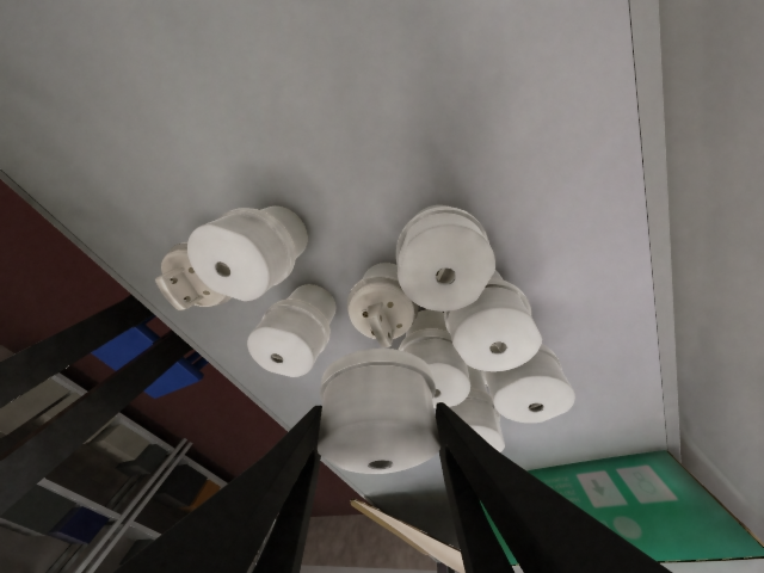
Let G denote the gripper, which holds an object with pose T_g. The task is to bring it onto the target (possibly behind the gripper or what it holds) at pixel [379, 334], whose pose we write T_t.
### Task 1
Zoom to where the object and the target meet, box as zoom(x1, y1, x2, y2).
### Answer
zoom(280, 290, 490, 500)
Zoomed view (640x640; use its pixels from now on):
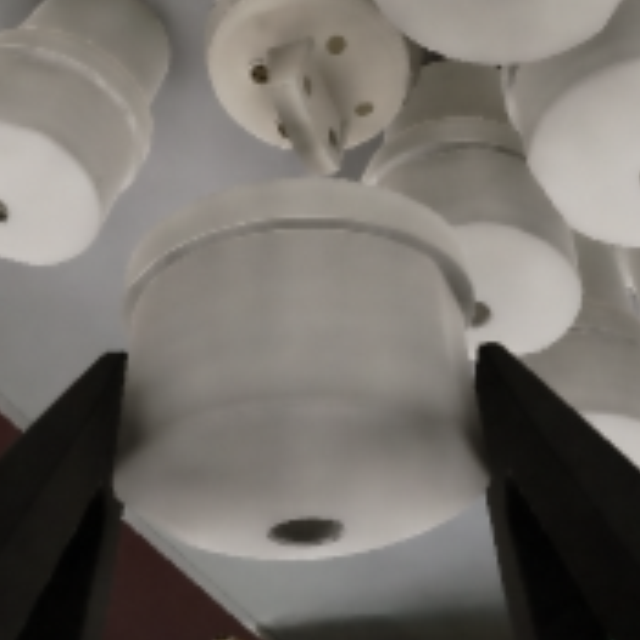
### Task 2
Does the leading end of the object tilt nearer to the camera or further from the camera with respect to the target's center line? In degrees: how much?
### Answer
nearer, 5 degrees
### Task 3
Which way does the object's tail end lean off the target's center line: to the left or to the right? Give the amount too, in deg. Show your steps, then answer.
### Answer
Leading end at (298, 285)
30 mm back along its center line: (307, 520)
If it were straight, that would be at (259, 504)
The difference has a component of 51.2 px to the right
At about 8.69 px/mm, that's 51.2 / 8.69 = 5.9 mm
Its tail end leans asin(5.9 / 30) = 11° that way, so its leading end points to the left
So: right, 11 degrees
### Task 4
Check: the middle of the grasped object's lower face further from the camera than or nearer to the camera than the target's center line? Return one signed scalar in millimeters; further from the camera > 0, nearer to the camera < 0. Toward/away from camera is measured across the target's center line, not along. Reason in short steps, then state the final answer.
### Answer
Leading end at (298, 285), target at (302, 136)
Gap along the axis ≈ 33.0 mm
Pushed straight on, it lands at (324, 138)
Its miss has a component of 2.5 px nearer to the camera
Scale that way ≈ 4.01 px/mm
Offset = 2.5 / 4.01 = 0.6 mm
So: -0.6
